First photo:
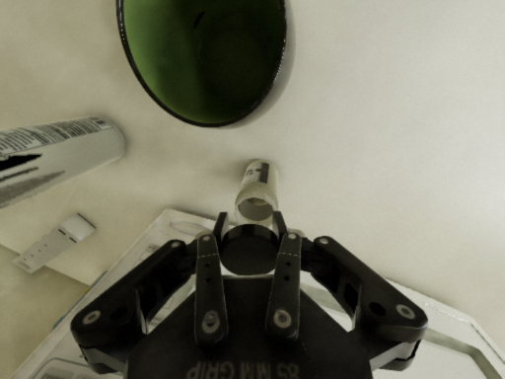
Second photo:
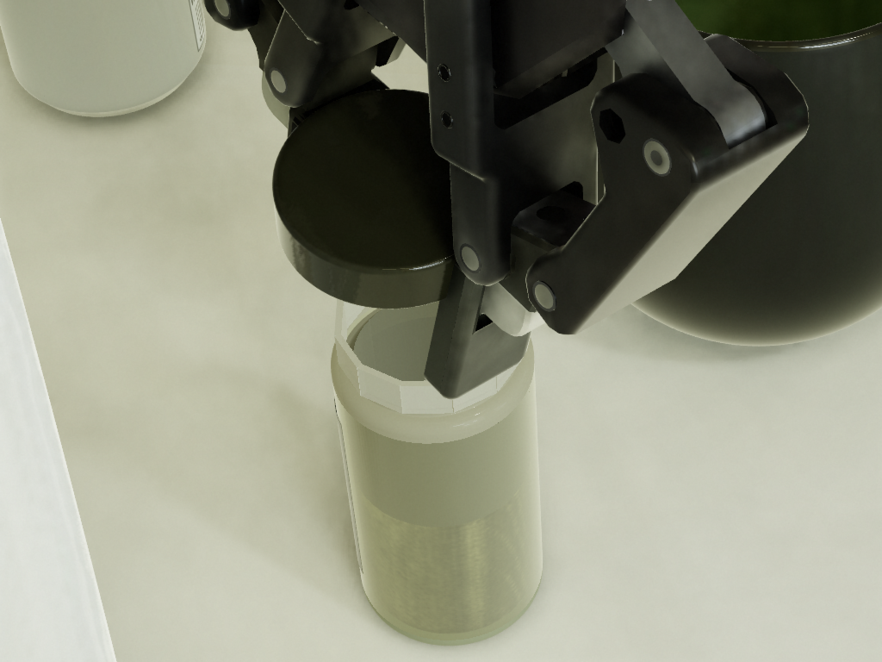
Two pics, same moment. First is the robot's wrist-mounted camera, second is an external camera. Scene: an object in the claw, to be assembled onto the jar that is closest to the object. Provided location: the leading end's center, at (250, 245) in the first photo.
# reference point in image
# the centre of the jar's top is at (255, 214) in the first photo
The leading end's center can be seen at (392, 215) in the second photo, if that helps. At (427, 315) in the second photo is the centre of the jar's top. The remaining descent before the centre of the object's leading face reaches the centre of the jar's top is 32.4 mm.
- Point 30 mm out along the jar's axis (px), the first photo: (250, 237)
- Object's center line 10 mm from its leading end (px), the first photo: (250, 256)
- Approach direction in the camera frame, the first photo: [0.12, -0.48, 0.87]
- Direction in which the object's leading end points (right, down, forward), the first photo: [0.00, -0.51, 0.86]
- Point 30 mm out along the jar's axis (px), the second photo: (417, 210)
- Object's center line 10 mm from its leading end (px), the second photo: (391, 182)
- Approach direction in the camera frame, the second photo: [0.06, 0.67, 0.74]
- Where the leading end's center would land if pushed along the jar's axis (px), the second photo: (404, 329)
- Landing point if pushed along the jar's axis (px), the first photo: (254, 219)

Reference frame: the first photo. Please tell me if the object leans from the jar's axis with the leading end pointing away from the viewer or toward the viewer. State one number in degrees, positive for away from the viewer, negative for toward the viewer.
-1

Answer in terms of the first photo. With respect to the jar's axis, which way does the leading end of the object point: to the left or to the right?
Left

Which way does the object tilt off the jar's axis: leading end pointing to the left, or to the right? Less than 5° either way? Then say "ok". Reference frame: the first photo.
Left

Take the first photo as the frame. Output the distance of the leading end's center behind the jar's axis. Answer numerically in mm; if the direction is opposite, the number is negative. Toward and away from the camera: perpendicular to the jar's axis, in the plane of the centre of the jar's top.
6

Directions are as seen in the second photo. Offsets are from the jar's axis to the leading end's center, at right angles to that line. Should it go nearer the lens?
No

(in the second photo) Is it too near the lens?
Yes
